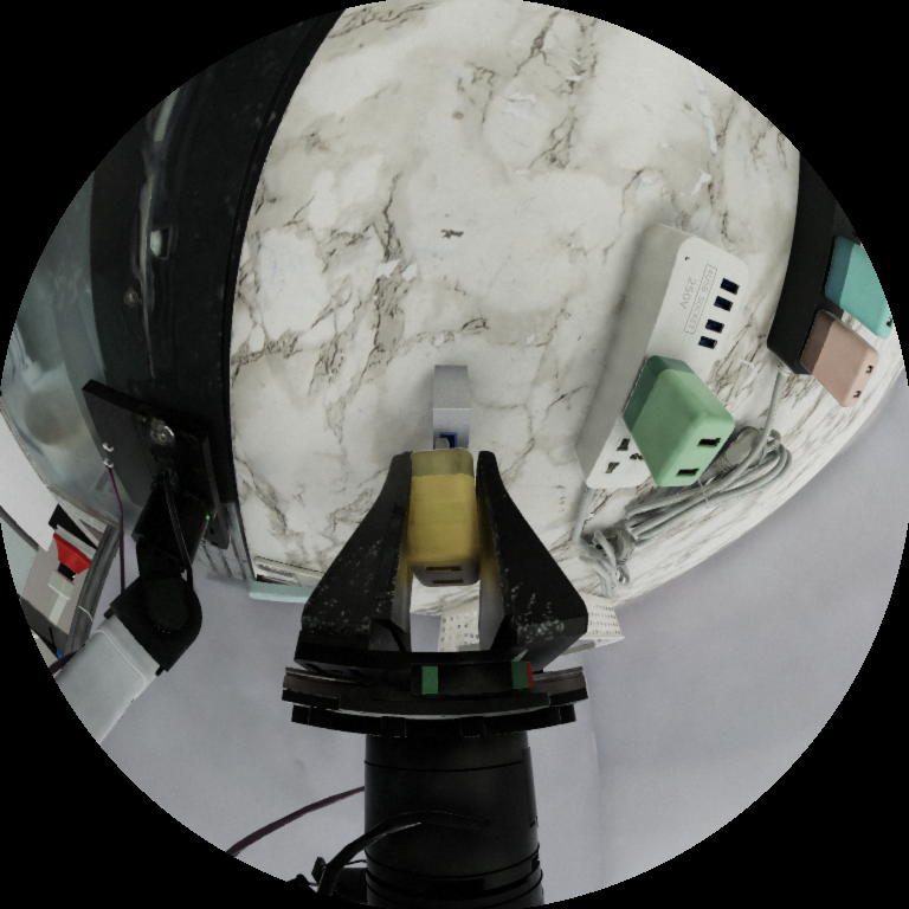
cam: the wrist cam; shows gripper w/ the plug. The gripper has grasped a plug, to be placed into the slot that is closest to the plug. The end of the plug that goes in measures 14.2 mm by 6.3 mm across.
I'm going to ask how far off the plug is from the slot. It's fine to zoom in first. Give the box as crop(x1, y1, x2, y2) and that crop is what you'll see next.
crop(380, 400, 530, 550)
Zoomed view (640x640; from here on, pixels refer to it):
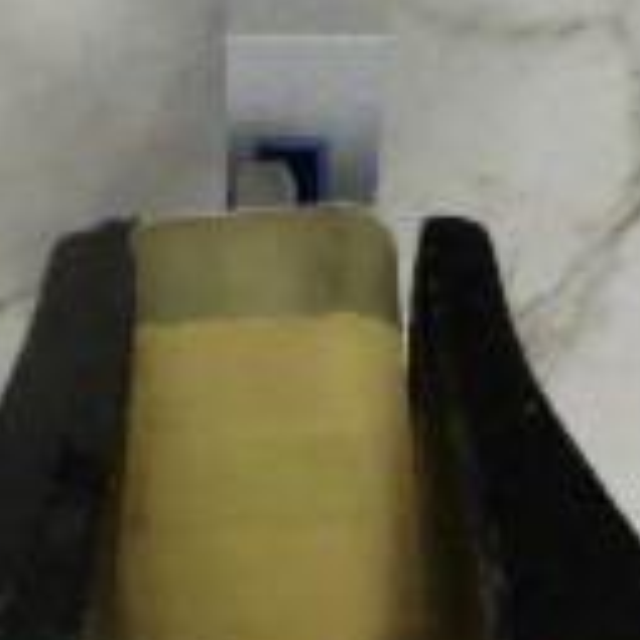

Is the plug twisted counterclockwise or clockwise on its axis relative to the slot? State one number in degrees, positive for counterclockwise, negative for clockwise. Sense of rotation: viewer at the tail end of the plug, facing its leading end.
+7

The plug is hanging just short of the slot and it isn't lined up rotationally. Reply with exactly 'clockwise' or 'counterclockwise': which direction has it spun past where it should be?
counterclockwise

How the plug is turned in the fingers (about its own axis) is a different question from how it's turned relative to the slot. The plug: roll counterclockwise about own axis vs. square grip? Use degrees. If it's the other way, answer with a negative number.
+6

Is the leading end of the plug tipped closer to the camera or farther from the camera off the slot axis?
Closer

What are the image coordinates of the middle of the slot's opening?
(290, 193)

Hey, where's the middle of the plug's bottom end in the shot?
(271, 201)

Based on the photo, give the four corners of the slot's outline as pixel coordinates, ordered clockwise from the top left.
(257, 143), (326, 144), (320, 240), (256, 240)

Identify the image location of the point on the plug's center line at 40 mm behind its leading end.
(275, 527)

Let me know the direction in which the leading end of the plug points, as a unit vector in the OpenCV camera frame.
[-0.03, -0.79, 0.61]

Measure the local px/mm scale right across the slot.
8.9

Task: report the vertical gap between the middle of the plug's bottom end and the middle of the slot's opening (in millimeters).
1.1 mm

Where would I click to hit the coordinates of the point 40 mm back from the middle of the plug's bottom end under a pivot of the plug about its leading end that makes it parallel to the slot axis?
(272, 508)

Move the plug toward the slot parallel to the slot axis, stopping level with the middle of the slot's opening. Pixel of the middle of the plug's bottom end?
(271, 194)

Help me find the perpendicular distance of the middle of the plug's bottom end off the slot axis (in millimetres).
2.1 mm
